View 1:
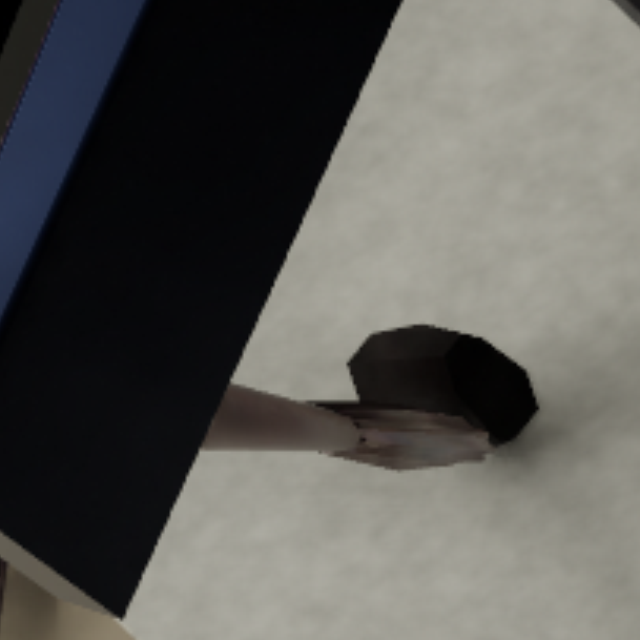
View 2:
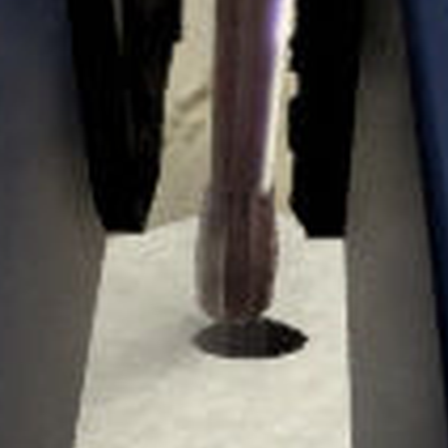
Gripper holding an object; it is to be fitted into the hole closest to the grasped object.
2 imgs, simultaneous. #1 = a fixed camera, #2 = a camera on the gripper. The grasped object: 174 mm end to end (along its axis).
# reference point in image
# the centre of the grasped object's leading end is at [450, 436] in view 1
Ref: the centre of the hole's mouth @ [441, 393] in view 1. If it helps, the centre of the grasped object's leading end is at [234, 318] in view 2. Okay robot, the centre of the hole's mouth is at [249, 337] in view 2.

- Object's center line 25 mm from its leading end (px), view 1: [258, 431]
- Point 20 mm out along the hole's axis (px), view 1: [286, 405]
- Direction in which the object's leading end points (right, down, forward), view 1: [0.49, 0.01, 0.87]
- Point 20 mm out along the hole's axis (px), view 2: [251, 172]
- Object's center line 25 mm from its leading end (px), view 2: [236, 111]
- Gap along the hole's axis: 1.0 mm
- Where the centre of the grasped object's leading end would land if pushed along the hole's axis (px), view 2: [234, 325]
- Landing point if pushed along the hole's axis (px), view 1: [457, 436]
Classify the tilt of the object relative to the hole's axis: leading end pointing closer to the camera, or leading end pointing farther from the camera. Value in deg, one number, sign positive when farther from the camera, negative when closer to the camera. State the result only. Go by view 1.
+1
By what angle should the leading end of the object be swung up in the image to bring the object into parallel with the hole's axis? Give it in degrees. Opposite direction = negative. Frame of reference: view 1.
+3
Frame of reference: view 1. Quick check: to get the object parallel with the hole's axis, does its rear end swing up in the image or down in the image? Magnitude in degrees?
Down, 3 deg
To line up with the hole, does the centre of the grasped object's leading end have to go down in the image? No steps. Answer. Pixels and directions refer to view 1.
No
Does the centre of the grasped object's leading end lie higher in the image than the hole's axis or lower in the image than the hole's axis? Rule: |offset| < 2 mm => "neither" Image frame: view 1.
Lower
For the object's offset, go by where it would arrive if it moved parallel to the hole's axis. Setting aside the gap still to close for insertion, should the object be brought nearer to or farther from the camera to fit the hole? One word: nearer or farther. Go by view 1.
farther
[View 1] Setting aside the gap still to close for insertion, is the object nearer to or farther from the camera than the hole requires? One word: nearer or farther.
nearer
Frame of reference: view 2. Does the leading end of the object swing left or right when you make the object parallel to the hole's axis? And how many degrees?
0 deg
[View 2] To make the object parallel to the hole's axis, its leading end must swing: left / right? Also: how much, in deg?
0 deg
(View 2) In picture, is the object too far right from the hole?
No
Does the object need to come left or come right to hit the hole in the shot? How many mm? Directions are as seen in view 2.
Right, 1.5 mm
